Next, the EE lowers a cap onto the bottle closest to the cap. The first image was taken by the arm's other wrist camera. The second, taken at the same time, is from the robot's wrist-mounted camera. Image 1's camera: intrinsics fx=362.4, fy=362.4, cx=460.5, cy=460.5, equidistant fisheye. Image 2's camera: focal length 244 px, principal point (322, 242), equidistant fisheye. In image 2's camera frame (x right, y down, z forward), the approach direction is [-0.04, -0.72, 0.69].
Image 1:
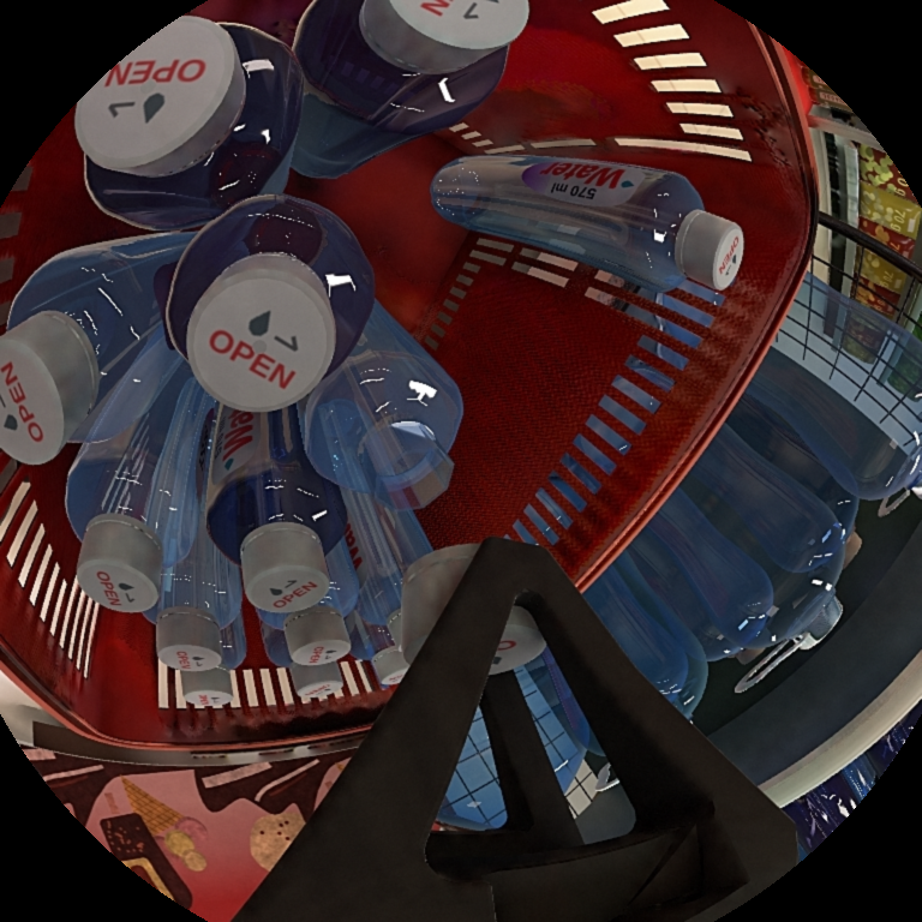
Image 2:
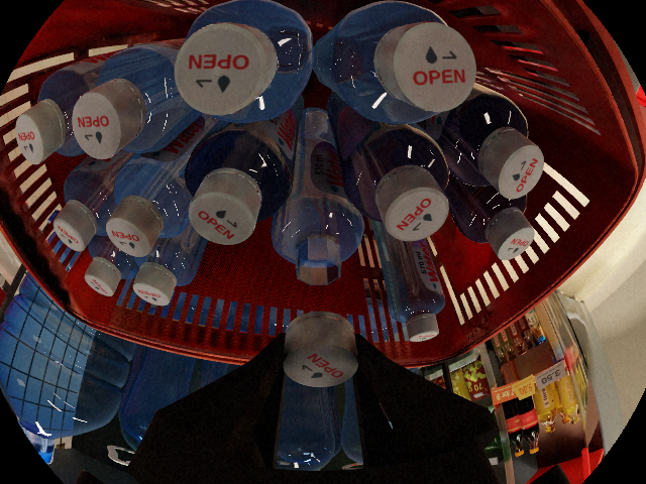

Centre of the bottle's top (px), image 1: (414, 481)
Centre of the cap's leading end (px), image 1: (468, 583)
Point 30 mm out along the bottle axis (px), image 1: (457, 558)
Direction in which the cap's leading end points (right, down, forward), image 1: [-0.07, -0.61, 0.79]
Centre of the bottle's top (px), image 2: (318, 272)
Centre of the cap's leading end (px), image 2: (319, 336)
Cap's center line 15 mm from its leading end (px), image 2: (320, 361)
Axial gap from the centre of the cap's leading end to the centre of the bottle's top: 37.4 mm
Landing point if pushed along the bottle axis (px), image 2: (317, 272)
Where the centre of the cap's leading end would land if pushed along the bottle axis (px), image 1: (413, 483)

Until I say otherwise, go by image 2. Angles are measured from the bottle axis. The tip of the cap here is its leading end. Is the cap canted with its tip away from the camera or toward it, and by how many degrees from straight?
Tip away from the camera, 22°

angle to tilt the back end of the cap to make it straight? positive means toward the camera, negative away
-22°

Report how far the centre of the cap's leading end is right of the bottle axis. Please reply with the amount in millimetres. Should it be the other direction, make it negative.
-0.6

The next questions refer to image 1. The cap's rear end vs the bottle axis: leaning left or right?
Left

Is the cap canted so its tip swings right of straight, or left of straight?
Right

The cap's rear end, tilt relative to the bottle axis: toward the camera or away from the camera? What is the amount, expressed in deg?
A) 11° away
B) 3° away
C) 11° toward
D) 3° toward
C

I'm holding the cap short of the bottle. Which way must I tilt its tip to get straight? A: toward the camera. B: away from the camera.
A
